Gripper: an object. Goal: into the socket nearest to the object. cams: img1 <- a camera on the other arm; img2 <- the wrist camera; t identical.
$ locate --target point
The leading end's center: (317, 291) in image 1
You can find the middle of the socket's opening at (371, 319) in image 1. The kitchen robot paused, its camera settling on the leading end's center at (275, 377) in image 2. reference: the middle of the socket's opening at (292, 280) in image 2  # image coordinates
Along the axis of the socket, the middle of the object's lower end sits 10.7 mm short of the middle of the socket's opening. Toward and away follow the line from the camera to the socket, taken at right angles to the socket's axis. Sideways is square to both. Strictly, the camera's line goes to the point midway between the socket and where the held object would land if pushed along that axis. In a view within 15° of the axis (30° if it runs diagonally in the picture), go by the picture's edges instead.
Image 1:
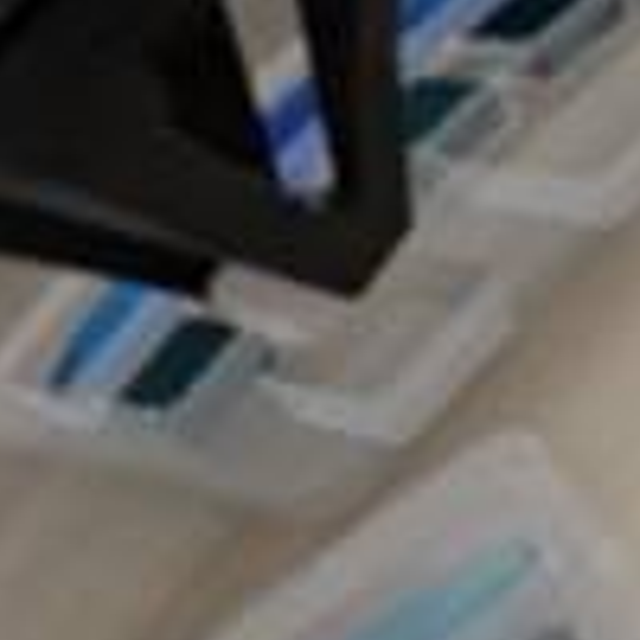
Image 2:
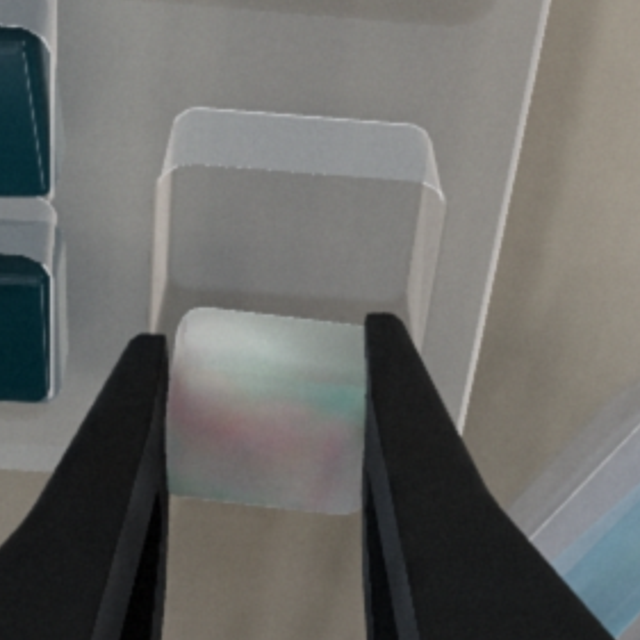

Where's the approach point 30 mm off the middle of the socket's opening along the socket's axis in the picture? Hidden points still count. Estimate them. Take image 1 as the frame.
(282, 187)

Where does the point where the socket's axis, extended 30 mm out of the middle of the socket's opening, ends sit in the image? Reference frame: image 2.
(289, 495)

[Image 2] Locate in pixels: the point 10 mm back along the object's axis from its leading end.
(273, 449)

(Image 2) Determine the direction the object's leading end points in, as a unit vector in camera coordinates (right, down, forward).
[0.01, -0.61, 0.79]

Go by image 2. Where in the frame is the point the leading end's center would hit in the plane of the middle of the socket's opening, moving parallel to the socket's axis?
(277, 306)

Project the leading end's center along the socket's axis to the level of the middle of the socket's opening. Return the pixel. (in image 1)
(348, 337)

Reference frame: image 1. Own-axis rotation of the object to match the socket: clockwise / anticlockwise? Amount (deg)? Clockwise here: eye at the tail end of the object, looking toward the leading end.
3.6 degrees anticlockwise

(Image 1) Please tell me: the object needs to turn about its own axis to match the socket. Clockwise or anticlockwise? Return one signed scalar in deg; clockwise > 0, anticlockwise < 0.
-3.6

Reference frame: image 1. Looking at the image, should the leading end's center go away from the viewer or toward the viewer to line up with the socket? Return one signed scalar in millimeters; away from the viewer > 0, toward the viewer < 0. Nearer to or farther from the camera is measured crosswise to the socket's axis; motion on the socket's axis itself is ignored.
0.4

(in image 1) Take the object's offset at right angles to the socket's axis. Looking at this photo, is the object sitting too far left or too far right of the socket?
It's sitting too far left.

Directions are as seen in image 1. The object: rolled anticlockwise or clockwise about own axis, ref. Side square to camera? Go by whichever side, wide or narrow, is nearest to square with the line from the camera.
Anticlockwise

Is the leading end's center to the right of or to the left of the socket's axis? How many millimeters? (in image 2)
1.6 mm left
